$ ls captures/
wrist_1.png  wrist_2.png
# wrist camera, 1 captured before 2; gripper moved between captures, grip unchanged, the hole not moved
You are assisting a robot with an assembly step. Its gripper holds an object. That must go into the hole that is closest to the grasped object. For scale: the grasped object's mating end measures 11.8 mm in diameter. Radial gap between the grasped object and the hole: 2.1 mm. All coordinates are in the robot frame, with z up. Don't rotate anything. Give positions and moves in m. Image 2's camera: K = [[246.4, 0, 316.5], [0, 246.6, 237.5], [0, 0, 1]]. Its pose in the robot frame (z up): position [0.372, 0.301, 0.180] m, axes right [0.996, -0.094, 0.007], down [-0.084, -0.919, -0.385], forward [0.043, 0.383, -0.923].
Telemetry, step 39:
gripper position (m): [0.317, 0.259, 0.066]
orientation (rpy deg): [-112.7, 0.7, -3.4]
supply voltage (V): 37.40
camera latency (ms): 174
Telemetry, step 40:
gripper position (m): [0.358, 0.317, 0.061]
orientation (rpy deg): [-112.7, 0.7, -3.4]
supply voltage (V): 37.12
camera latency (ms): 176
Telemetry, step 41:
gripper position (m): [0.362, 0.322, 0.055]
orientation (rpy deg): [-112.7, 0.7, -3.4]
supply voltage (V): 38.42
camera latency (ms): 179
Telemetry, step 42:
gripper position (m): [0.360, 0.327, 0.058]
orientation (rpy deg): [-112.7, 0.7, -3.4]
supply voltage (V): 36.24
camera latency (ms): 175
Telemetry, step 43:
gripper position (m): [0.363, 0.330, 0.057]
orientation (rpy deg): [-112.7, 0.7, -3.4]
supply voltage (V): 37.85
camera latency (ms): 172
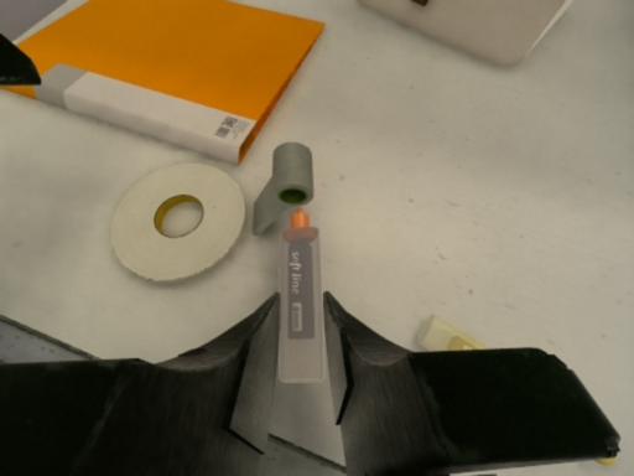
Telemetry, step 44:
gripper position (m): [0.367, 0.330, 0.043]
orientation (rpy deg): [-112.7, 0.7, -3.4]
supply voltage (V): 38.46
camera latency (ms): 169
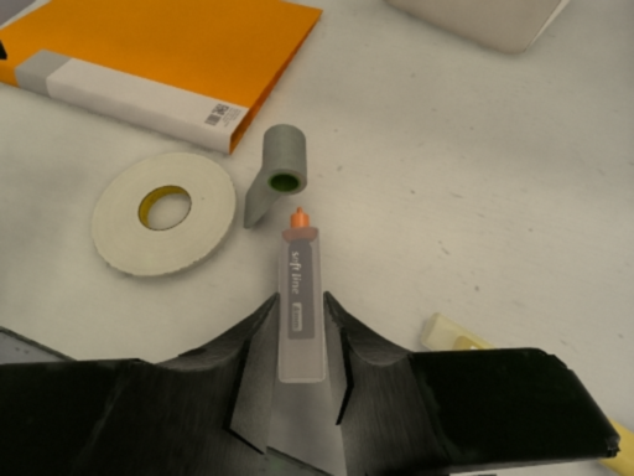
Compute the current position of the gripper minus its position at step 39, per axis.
[0.050, 0.071, -0.023]

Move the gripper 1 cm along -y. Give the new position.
[0.367, 0.320, 0.043]
